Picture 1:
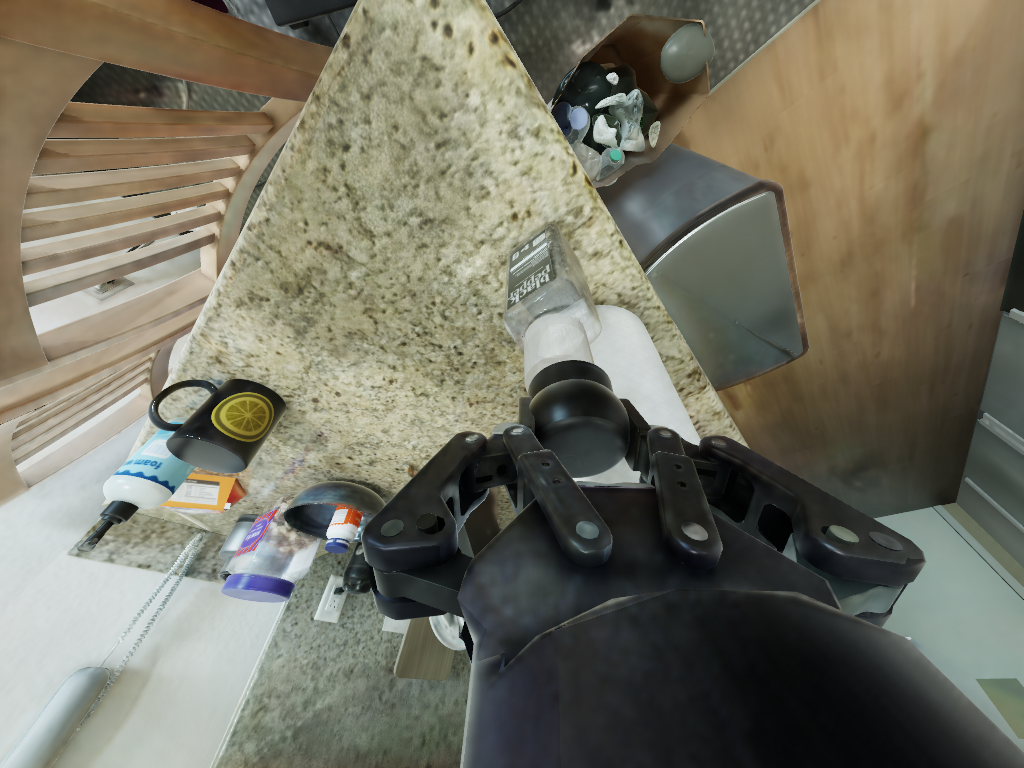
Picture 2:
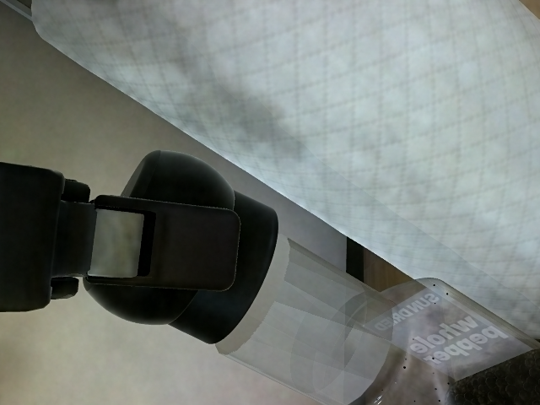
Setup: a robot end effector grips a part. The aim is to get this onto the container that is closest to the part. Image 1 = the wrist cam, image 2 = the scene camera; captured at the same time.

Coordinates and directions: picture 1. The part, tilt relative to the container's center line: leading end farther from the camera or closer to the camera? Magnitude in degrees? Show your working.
If it were straight, the part would be seen about 47° from end-on
It's seen about 43° from end-on
Its rear end leans 47 - 43 = 4° closer to the camera, so its leading end points farther from the camera
So: farther, 4°
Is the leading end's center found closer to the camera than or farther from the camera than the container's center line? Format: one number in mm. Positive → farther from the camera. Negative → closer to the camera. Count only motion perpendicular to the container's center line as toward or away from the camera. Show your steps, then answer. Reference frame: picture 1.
Picture 1: leading end at x=569, y=392, container at x=560, y=382
Picture 2: leading end at x=238, y=273, container at x=250, y=292
Let g be the gap along the axis, d the offset away from picture 1's camera, and s the offset to the right in picture 1
s ≈ 4.0 mm
In picture 1 it looks 6.6 mm out along the axis: 0.7 g + 0.71 d - 0.01 s = 6.6
In picture 2 it looks -3.4 mm across the axis (down is positive): -0.97 d + 0.24 s = -3.4
Solving: g = 4.9 mm, d = 4.5 mm
So: 4.5
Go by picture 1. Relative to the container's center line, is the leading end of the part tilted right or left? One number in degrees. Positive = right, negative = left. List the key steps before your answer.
Leading end at x=569, y=392
30 mm back along its center line: x=575, y=433
If it were straight, that would be at x=576, y=435
The difference has a component of 0.1 px left
At about 2.01 px/mm, that's 0.1 / 2.01 = 0.0 mm
Its rear end leans asin(0.0 / 30) = 0° that way
So: 0
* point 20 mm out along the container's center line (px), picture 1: x=564, y=408
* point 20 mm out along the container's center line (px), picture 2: x=196, y=262
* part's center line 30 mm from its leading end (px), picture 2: x=154, y=233
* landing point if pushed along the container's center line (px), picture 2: x=251, y=280
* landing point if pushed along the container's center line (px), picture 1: x=568, y=386
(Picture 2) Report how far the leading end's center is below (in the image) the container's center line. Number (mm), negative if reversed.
-3.3
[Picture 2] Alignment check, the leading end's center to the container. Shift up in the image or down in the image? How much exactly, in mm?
down, 3.3 mm
